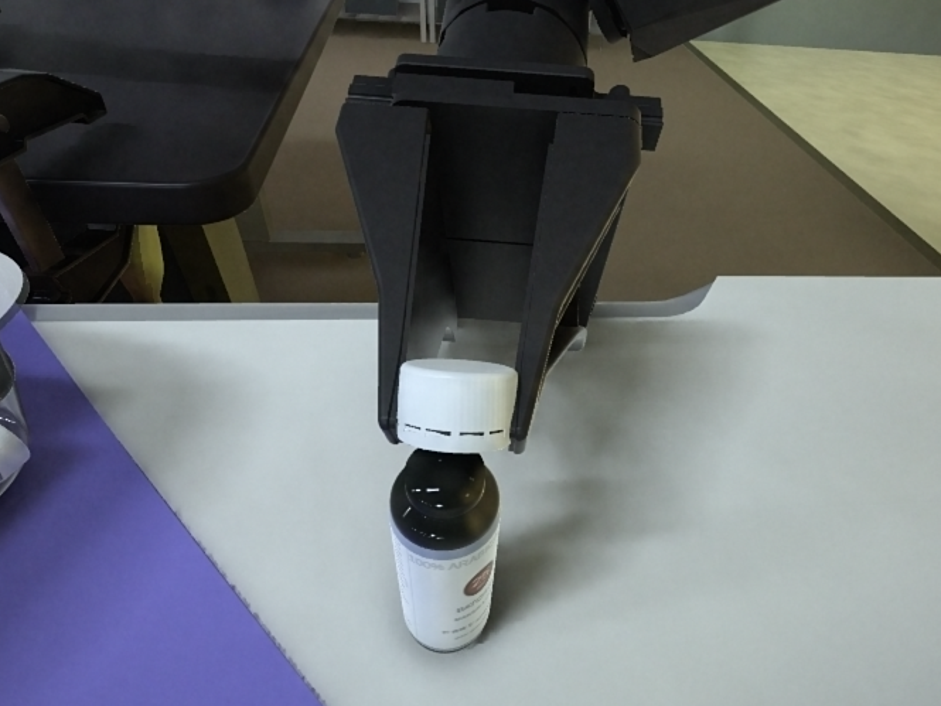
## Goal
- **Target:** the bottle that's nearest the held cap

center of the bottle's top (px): (445, 470)
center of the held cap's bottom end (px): (455, 437)
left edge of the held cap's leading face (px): (396, 435)
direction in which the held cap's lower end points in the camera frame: [-0.07, 0.99, 0.12]
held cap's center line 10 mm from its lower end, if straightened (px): (455, 401)
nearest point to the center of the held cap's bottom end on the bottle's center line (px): (444, 435)
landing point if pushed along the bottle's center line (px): (455, 471)
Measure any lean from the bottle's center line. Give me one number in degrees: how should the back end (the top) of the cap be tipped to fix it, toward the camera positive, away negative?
+36.9°
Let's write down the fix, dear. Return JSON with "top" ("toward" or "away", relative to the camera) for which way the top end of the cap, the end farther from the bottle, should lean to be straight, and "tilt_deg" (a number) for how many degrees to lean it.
{"top": "toward", "tilt_deg": 36.9}
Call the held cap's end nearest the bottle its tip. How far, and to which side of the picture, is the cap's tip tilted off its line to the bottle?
3.7° to the left
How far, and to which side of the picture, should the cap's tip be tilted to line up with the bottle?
3.7° to the right
